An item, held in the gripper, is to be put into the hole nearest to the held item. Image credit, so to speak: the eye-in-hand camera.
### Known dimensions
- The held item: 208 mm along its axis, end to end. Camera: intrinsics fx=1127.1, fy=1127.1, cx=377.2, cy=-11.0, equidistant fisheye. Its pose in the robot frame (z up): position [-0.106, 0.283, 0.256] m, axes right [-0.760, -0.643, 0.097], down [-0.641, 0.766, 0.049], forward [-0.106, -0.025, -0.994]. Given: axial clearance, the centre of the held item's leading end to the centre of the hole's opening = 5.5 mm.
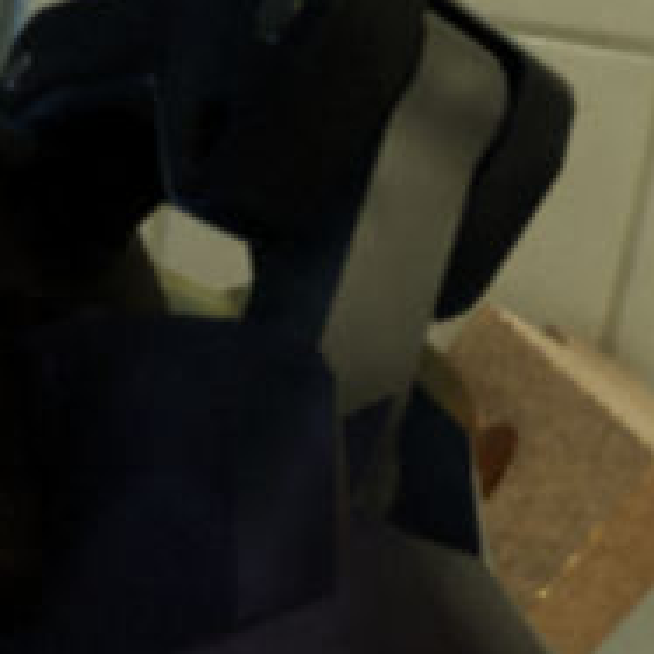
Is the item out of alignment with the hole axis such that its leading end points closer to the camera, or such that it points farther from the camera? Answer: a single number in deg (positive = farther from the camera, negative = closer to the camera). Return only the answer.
-20
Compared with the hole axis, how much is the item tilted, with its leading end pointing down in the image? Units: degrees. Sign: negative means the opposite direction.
3
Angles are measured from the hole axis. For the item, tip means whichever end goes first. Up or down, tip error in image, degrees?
Down 3°
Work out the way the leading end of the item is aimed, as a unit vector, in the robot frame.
[-0.97, -0.10, -0.22]
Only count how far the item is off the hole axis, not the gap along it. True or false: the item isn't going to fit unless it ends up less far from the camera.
False
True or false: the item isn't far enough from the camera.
True
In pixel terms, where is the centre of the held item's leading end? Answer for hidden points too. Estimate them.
(467, 450)
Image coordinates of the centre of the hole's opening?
(453, 489)
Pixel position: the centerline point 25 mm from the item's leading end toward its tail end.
(360, 400)
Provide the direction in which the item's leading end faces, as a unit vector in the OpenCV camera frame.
[0.78, 0.54, 0.32]
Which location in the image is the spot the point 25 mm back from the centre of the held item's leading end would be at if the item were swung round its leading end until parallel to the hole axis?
(388, 418)
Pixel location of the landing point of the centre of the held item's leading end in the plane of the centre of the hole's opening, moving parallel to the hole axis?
(483, 456)
